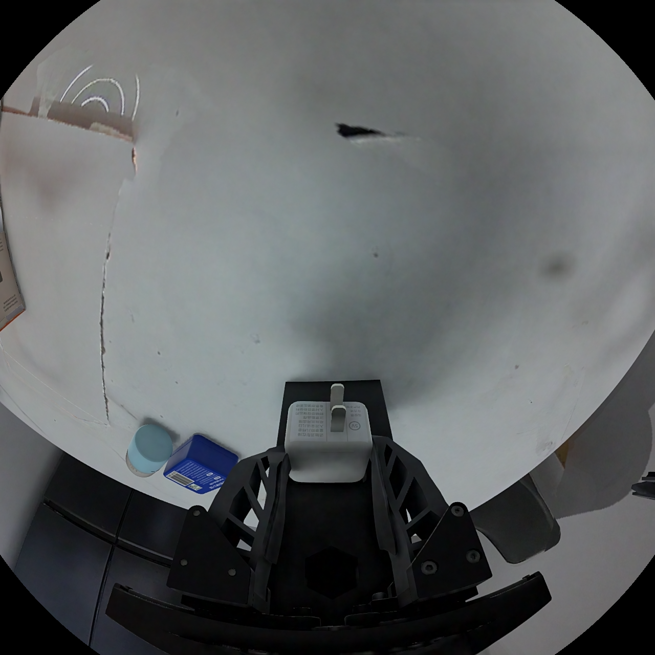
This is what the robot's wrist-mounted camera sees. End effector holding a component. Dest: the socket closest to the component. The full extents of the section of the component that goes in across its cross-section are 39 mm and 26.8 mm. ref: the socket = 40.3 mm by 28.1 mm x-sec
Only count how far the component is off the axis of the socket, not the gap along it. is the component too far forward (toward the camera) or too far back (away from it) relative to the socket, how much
too far forward, 3 mm
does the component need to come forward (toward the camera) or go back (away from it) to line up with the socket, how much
back, 3 mm
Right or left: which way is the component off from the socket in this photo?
It's off to the left.
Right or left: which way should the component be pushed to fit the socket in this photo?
It should be pushed to the right.
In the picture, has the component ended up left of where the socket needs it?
Yes
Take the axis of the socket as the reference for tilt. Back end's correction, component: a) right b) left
b
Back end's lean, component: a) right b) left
a
